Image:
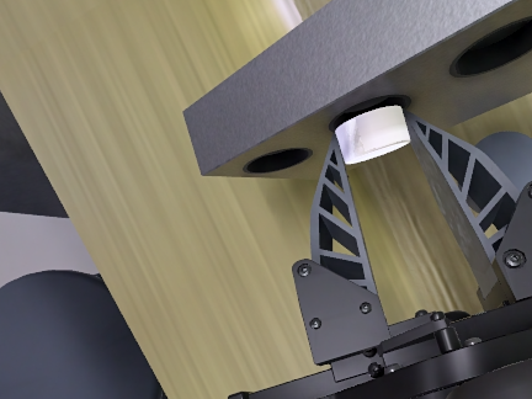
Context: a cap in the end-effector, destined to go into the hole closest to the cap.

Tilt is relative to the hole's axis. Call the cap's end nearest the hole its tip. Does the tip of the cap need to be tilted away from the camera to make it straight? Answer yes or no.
yes
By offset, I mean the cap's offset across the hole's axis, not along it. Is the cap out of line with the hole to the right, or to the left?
left
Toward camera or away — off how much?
3 mm toward the camera.
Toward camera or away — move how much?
3 mm away from the camera.
